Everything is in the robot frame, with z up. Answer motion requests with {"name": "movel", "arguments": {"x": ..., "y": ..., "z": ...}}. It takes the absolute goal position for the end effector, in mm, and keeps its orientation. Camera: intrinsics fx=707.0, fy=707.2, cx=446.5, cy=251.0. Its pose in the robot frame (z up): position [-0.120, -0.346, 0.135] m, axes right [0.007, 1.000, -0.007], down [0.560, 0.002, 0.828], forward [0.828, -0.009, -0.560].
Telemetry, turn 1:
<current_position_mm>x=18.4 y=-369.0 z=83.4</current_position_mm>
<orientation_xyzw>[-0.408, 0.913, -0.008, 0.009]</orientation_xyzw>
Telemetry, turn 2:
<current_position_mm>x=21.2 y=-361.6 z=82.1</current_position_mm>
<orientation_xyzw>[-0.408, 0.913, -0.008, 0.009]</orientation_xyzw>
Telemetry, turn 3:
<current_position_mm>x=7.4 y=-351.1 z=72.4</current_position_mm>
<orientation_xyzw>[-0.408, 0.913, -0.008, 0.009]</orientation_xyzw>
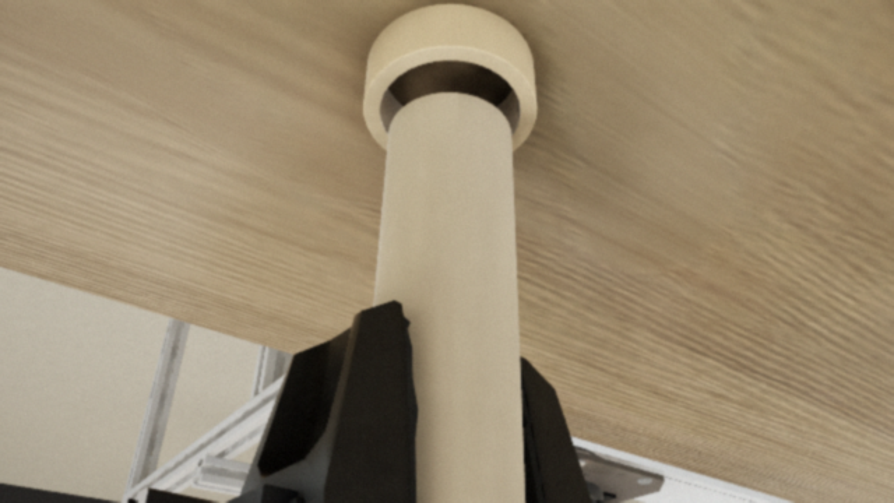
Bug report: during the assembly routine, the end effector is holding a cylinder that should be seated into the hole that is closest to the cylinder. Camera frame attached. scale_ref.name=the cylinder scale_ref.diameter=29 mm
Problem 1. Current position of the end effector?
x=7.4 y=-351.1 z=72.4
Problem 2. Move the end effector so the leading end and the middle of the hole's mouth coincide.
{"name": "movel", "arguments": {"x": 3.7, "y": -351.1, "z": 69.1}}
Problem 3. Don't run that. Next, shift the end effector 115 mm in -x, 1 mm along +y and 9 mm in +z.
{"name": "movel", "arguments": {"x": -107.6, "y": -350.1, "z": 81.4}}
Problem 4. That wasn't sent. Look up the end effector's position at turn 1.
x=18.4 y=-369.0 z=83.4
